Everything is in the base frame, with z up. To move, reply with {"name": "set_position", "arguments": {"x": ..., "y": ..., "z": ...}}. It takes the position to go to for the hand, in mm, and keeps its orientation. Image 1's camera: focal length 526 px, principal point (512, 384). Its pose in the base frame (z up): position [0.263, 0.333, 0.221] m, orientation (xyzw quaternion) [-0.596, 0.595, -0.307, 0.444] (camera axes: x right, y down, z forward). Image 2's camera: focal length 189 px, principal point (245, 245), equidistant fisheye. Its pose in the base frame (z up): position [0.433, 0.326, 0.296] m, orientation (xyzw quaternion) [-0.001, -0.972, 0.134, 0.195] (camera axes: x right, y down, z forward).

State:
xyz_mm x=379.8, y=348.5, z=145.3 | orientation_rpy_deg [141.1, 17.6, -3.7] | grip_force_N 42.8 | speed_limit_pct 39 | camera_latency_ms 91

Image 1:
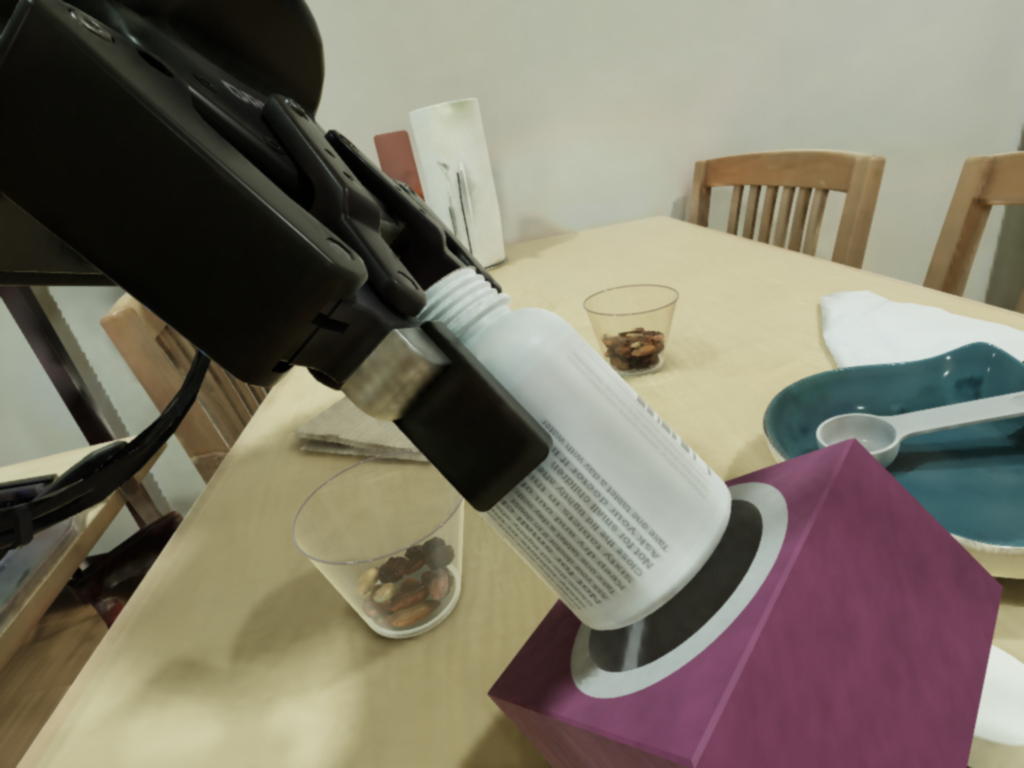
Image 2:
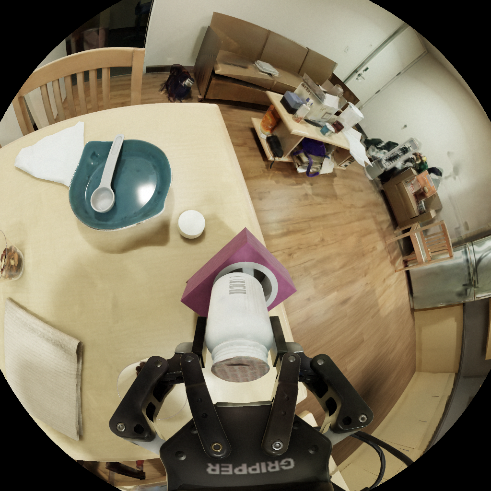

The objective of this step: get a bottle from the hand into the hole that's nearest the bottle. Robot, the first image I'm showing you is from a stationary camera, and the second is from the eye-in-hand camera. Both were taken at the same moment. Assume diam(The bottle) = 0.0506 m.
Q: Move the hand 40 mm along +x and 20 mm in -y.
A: {"name": "set_position", "arguments": {"x": 419.8, "y": 328.5, "z": 145.3}}
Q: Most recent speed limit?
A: 39%
